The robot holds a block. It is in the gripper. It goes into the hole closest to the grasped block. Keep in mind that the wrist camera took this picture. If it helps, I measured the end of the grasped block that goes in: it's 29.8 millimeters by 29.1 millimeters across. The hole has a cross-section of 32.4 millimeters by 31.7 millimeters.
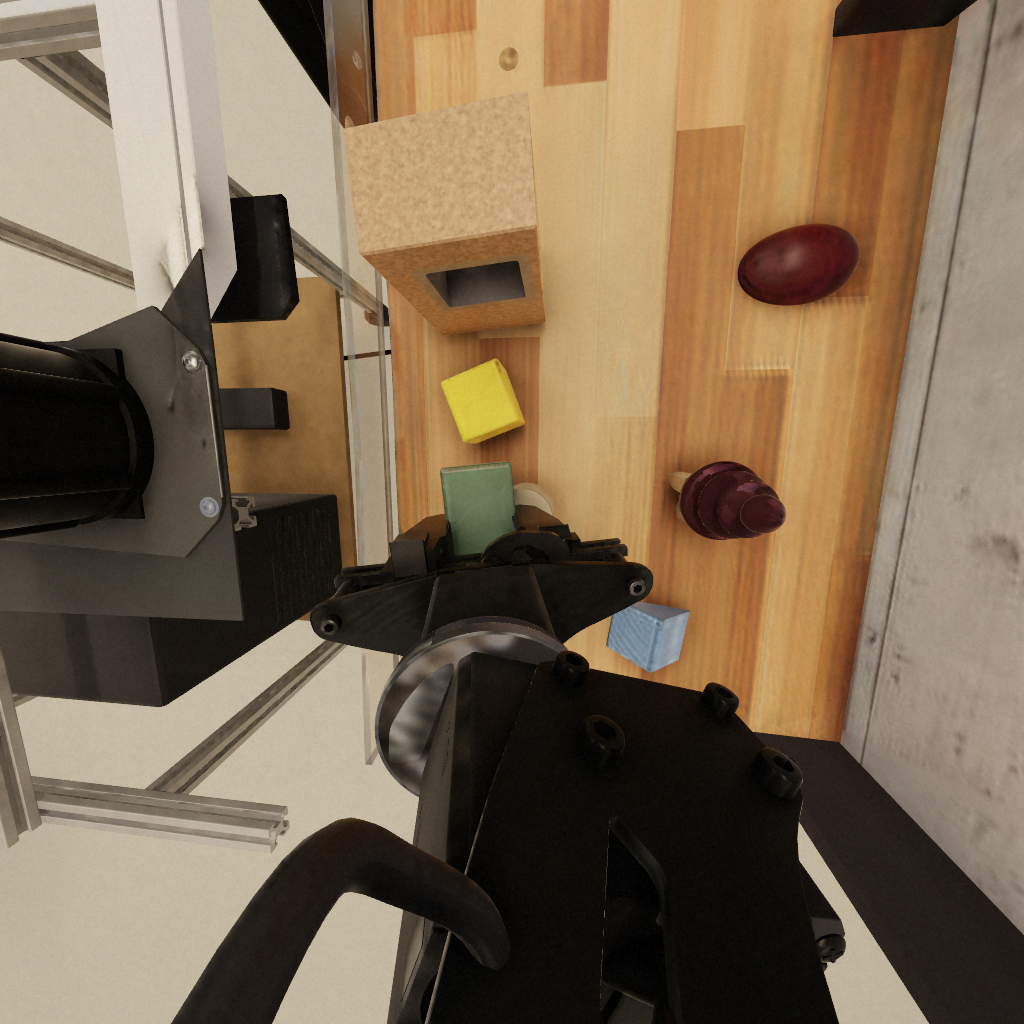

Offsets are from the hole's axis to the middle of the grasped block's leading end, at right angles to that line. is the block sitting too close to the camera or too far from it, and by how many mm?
too far from the camera, 17 mm
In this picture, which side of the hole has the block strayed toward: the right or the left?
It has strayed toward the left.
